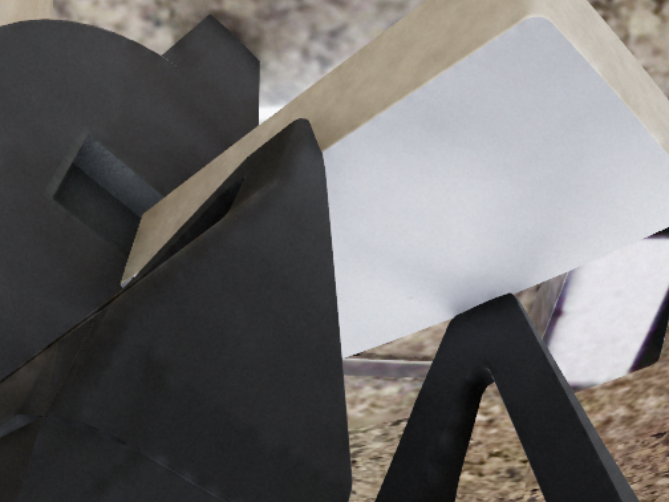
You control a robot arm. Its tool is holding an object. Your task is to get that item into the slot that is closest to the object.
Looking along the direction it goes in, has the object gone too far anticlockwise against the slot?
Yes
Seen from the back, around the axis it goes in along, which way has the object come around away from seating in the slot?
Counterclockwise
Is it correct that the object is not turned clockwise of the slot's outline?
Yes
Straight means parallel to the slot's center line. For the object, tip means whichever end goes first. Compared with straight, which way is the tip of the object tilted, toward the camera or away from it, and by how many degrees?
Away from the camera, 11°
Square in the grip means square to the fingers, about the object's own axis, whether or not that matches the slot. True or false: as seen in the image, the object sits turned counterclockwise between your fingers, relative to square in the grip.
True
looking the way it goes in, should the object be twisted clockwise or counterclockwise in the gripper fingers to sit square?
clockwise
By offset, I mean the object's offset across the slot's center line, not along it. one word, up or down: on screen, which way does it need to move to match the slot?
up
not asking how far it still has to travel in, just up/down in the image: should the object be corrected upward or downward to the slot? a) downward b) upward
b
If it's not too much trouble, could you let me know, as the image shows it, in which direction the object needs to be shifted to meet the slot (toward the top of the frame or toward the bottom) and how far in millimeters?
Toward the top of the frame, 19 mm
